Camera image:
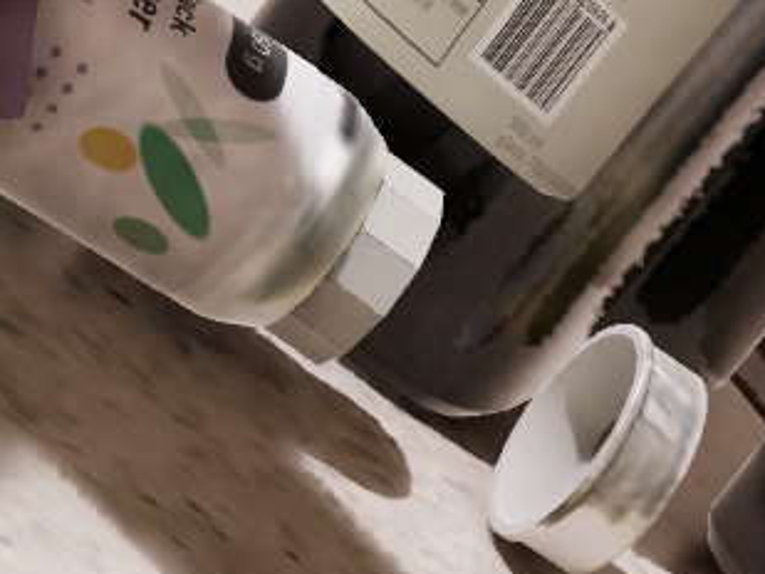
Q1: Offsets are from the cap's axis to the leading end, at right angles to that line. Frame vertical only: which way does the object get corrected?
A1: Toward the bottom
